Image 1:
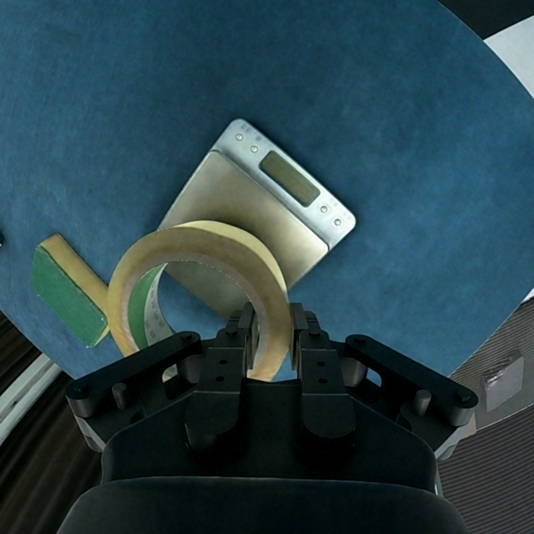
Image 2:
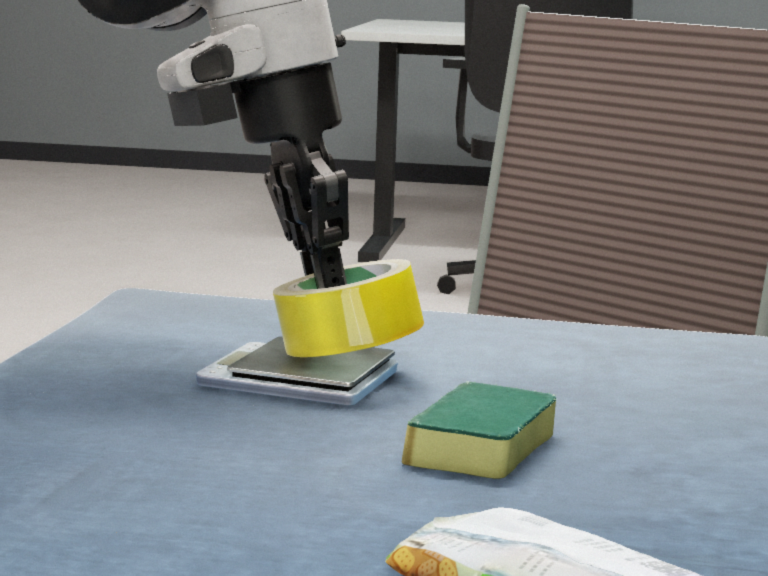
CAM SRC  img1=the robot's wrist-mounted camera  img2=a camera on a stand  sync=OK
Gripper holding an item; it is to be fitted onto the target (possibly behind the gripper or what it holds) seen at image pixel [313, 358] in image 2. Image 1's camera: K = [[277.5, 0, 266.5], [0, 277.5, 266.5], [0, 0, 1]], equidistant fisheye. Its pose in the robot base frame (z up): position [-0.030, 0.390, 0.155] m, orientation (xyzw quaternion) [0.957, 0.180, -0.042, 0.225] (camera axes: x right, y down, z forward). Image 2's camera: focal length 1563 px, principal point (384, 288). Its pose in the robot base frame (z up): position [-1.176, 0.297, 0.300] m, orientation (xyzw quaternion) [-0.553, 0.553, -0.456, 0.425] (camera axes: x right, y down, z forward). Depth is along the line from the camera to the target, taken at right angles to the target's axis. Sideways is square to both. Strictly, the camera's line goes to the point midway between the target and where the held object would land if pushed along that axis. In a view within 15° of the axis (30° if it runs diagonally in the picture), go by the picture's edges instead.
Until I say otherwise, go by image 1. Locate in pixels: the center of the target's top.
(227, 250)

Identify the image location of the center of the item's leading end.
(208, 299)

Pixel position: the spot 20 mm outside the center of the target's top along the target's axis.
(218, 262)

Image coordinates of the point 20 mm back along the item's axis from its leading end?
(201, 310)

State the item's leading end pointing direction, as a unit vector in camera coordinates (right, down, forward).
[0.02, -0.23, 0.97]

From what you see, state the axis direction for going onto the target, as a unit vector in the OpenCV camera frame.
[0.16, -0.41, 0.90]

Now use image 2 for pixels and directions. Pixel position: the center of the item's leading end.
(355, 337)

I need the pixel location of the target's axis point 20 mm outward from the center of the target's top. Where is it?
(313, 331)

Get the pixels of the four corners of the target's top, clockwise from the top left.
(224, 367), (277, 335), (397, 349), (352, 383)

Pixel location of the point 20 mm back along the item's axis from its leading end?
(350, 310)

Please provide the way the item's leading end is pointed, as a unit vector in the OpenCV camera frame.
[0.20, 0.97, 0.16]

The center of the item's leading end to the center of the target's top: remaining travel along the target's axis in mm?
17.0 mm

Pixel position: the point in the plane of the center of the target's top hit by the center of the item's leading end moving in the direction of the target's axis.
(355, 359)

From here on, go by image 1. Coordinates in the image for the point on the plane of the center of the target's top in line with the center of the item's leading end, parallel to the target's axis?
(216, 287)

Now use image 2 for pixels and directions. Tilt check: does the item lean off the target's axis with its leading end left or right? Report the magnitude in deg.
13° right

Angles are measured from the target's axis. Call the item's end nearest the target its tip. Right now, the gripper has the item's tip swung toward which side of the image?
Right

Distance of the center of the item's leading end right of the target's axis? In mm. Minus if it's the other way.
31.1

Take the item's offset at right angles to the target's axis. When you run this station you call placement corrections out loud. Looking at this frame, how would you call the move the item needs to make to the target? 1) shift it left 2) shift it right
1

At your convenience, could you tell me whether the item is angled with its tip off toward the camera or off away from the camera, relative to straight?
Toward

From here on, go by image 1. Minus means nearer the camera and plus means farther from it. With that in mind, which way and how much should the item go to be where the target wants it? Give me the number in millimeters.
-30.0 mm

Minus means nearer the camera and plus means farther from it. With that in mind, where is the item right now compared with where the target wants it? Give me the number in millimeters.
+30.0 mm
